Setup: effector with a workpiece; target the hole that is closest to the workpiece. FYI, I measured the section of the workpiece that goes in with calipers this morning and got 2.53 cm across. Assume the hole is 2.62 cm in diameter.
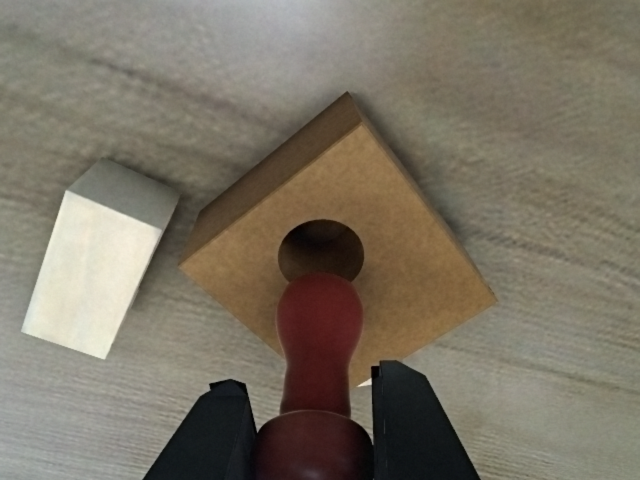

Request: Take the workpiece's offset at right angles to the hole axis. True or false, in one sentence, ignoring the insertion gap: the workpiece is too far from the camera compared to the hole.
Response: True, it is too far from the camera.

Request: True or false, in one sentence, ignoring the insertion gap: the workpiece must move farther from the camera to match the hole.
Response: False, it must not move farther from the camera.

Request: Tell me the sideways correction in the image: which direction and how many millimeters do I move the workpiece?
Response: Right, 1.2 mm

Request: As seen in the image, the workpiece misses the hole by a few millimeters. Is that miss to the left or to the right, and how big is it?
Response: To the left, 1.2 mm

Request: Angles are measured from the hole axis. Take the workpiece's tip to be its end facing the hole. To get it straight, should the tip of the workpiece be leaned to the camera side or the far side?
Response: Lean it 12° to the far side.

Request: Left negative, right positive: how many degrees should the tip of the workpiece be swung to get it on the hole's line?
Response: -6°

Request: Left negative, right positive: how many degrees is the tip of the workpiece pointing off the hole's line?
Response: 6°
